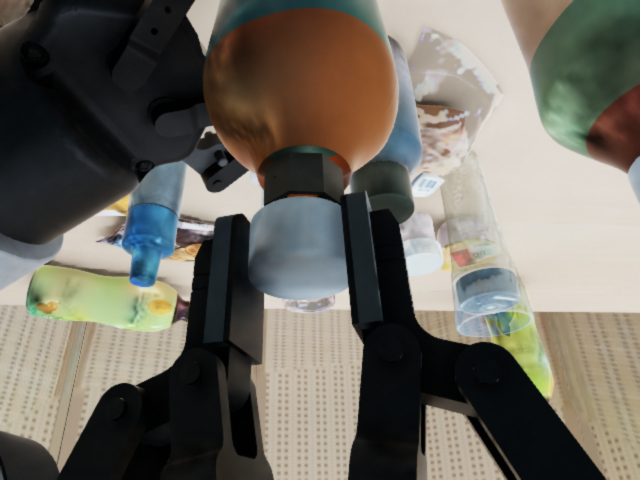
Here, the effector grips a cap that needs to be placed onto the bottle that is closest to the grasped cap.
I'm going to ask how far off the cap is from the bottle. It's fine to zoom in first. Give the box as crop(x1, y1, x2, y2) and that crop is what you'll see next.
crop(250, 160, 400, 310)
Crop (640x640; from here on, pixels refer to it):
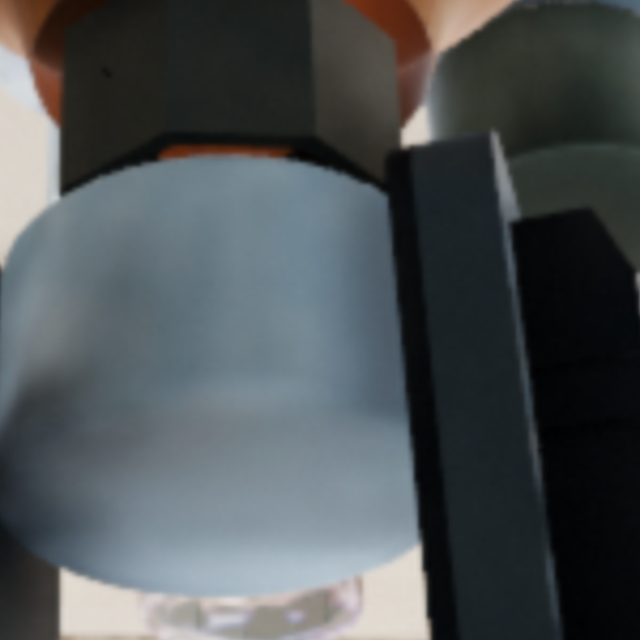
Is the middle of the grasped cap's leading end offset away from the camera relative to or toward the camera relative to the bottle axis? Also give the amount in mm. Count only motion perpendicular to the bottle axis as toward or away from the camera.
Away, 2 mm
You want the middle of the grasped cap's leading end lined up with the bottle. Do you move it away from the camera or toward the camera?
Toward
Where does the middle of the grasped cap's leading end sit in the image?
(222, 279)
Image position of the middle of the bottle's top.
(229, 235)
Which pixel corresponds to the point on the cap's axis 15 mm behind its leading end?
(227, 477)
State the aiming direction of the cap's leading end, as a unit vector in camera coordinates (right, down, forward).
[-0.04, -0.85, 0.52]
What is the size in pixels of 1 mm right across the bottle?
15.0
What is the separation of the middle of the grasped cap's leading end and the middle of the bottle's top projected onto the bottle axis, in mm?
2 mm
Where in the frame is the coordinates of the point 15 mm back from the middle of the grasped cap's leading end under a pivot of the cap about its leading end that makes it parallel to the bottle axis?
(226, 478)
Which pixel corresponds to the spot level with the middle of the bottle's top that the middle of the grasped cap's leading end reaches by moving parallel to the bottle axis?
(221, 255)
